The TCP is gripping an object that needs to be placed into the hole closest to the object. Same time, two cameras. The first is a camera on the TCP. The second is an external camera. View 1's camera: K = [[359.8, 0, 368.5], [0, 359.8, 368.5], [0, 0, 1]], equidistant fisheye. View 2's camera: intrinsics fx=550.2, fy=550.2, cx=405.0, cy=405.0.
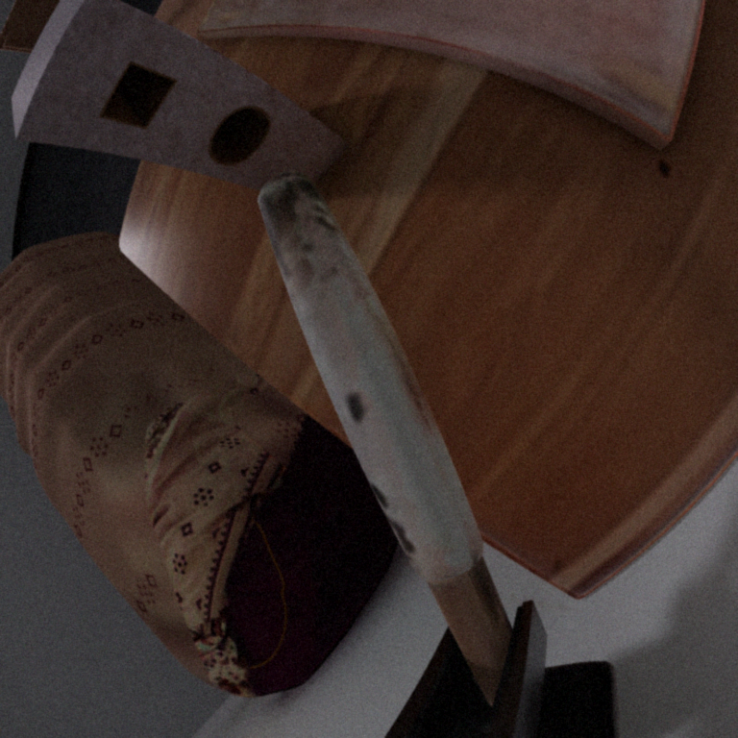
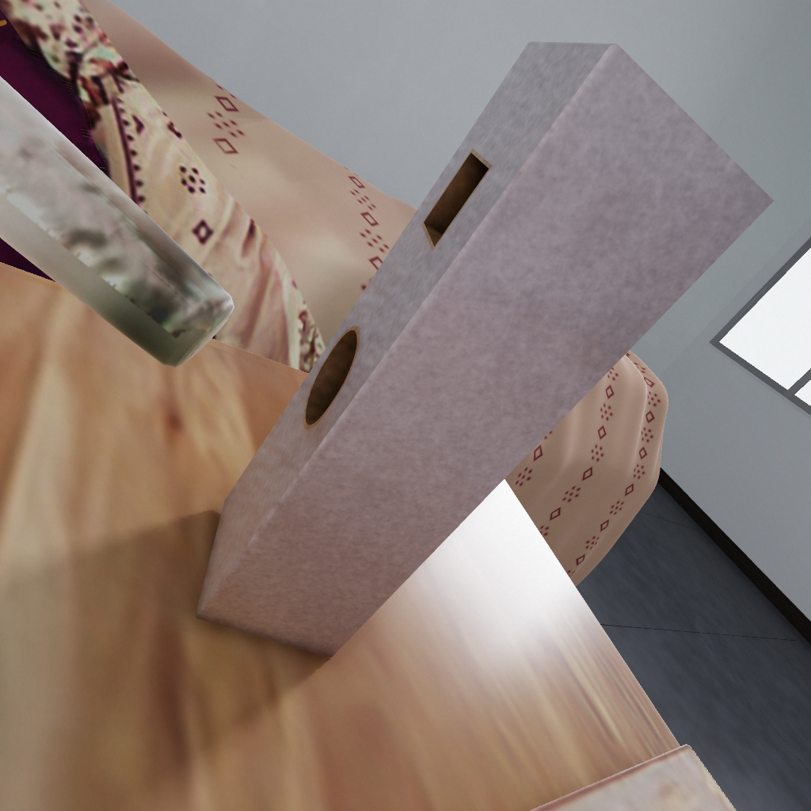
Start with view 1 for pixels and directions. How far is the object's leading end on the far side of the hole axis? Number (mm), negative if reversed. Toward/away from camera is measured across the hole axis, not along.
10

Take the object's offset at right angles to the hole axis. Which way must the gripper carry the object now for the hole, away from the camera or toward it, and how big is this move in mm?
Toward the camera, 10 mm.

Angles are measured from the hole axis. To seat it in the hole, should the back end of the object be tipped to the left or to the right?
right

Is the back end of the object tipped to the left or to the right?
left

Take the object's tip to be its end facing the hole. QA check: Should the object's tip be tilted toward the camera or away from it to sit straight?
The tip should be tilted 7° toward the camera.

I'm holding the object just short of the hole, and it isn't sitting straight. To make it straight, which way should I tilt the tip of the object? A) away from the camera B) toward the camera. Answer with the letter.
B
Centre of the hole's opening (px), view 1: (240, 136)
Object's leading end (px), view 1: (284, 188)
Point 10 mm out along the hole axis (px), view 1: (252, 147)
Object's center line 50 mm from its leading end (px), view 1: (330, 292)
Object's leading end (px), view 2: (208, 339)
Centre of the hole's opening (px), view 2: (330, 376)
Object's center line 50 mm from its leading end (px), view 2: (30, 184)
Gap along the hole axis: 30 mm
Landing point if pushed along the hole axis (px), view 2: (314, 391)
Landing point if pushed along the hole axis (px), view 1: (246, 151)

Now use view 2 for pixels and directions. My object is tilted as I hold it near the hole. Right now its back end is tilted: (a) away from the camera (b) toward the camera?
a

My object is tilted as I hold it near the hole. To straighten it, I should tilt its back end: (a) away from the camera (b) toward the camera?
b

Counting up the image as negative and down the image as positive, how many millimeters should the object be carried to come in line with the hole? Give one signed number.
-5 mm
